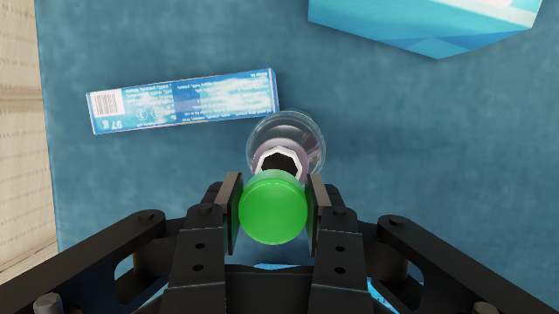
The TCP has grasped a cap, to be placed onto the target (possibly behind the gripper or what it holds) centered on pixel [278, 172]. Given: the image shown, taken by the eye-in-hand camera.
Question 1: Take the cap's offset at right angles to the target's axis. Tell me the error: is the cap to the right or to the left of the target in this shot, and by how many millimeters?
To the left, 0.8 millimeters
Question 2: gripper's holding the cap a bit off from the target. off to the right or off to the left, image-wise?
to the left
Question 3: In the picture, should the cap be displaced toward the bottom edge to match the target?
No
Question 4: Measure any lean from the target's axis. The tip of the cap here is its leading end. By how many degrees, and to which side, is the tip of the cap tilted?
4° to the left
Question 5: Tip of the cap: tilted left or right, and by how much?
Left by 4°
